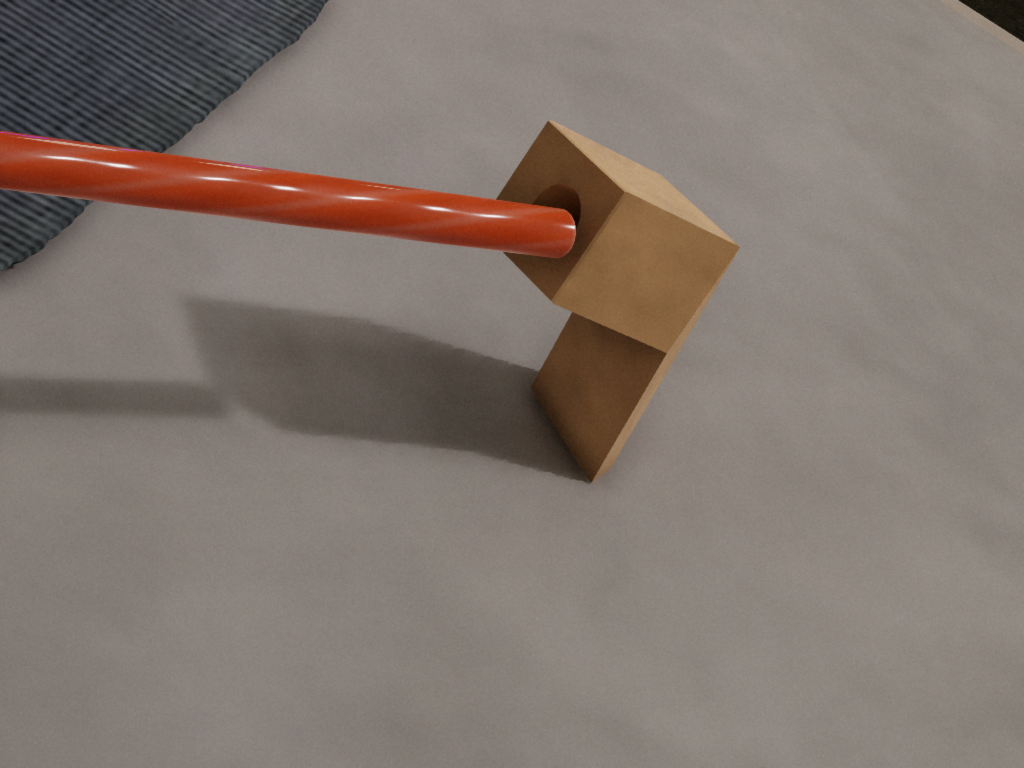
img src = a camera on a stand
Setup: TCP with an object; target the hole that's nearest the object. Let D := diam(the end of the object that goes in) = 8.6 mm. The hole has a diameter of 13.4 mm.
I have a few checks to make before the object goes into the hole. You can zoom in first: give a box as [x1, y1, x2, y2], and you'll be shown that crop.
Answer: [410, 120, 660, 370]
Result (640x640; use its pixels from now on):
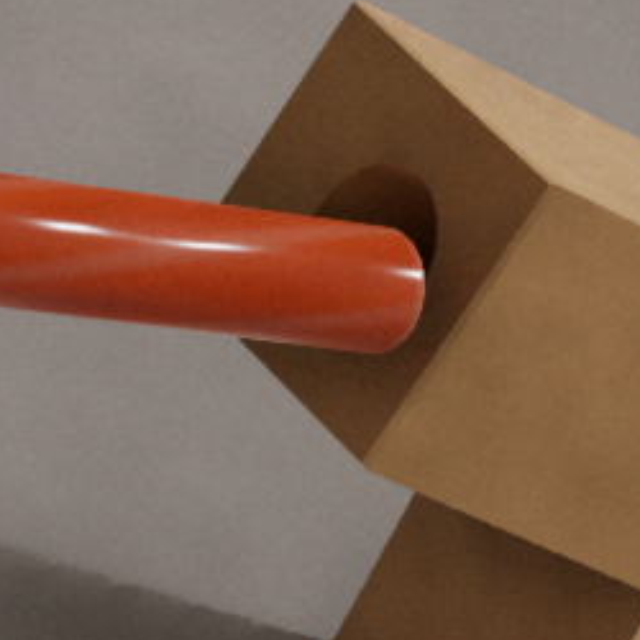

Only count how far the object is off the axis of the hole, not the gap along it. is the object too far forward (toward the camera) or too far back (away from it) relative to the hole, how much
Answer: too far forward, 9.5 mm

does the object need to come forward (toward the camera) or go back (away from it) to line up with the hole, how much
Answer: back, 9.5 mm

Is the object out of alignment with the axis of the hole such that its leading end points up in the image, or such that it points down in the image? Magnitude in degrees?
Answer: up, 13°

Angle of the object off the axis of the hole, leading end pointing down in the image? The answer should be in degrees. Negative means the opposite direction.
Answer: -13
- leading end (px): [386, 291]
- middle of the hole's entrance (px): [364, 255]
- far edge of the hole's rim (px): [306, 228]

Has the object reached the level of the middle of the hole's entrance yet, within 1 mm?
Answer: no
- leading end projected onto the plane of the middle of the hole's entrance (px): [439, 315]
